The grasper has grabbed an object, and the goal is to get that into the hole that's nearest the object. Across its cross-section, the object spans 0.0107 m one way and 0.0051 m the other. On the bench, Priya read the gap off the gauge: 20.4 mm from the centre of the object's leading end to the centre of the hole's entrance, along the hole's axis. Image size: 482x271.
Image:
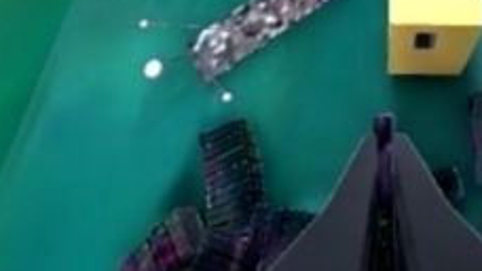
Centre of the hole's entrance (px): (425, 41)
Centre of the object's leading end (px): (384, 114)
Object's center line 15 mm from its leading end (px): (384, 178)
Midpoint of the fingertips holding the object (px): (385, 154)
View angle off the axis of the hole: 68°
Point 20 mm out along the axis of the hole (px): (427, 113)
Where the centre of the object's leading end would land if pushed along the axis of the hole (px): (385, 39)
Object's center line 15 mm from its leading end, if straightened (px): (383, 178)
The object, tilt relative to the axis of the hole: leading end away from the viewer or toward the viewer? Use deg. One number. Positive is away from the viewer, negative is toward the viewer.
-6
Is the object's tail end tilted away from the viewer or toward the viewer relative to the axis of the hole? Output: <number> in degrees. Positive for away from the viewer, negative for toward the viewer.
6
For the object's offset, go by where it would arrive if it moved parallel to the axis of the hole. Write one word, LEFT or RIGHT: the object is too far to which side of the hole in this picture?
LEFT
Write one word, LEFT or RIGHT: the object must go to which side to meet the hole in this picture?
RIGHT
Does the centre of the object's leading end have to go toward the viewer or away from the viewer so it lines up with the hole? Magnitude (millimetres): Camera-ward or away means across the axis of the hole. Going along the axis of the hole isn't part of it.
1 mm away
